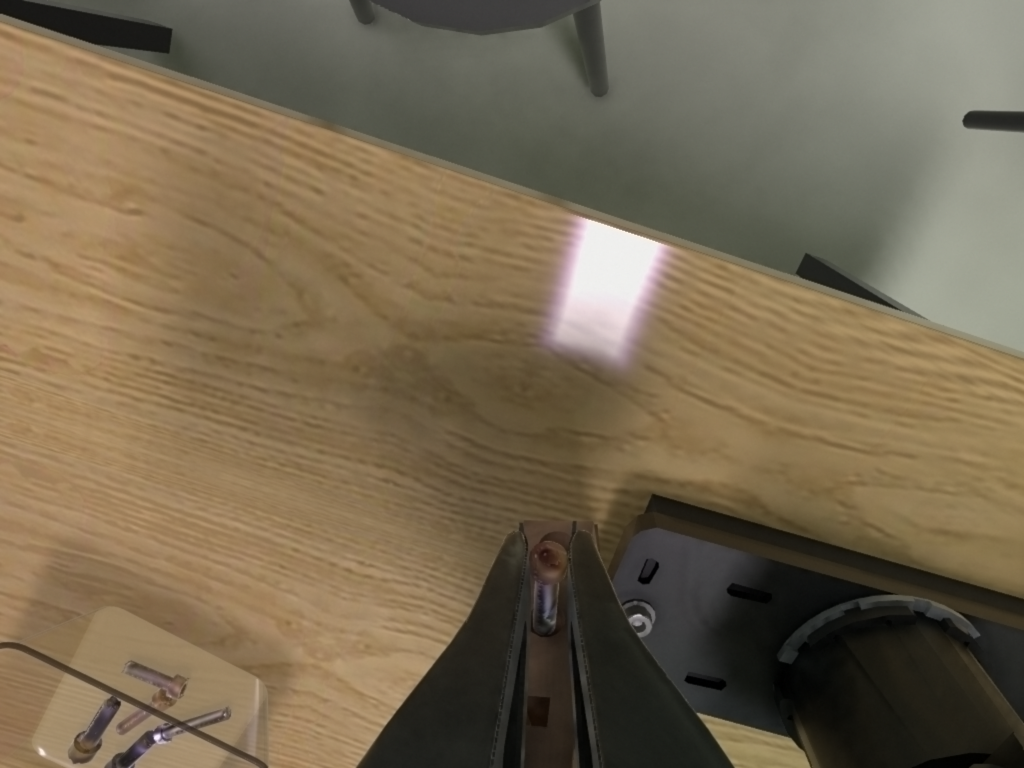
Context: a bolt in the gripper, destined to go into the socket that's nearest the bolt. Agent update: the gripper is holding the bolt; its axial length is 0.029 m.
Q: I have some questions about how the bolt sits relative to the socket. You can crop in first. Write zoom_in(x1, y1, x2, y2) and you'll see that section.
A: zoom_in(460, 520, 620, 680)
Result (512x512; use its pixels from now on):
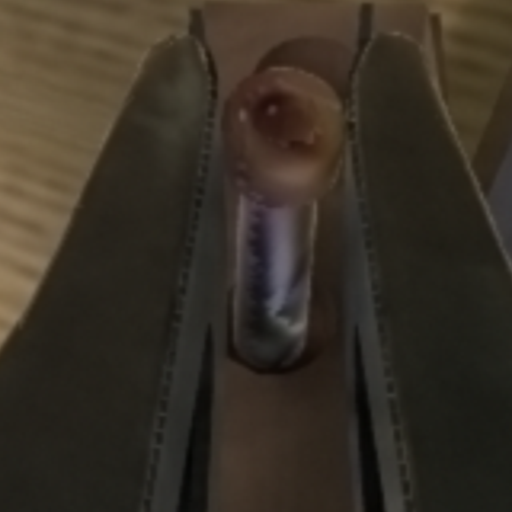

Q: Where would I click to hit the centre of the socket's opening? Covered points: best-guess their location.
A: [275, 319]

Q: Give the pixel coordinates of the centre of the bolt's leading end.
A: [269, 339]

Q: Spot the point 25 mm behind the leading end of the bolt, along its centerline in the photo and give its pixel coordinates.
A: [279, 145]

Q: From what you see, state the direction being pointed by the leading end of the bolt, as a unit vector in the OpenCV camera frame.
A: [0.00, 0.76, 0.64]

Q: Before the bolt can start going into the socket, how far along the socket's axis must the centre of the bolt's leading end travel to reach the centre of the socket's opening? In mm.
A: 2.3 mm

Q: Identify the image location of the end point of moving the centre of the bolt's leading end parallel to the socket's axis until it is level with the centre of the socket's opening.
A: [273, 355]

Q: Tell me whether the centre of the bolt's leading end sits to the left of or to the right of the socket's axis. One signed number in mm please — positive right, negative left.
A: -0.8

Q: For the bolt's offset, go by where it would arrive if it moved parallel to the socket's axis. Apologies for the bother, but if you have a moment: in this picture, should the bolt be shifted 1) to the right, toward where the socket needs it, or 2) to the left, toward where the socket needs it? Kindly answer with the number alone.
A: 1

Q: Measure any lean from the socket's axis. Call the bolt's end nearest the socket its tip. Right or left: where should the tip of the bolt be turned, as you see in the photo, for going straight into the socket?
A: right

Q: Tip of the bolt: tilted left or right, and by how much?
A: Left by 9°

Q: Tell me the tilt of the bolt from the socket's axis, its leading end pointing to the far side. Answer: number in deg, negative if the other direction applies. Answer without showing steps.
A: +2

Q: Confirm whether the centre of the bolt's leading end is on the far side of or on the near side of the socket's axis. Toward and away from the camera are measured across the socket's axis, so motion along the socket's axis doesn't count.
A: Near side

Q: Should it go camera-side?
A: No.
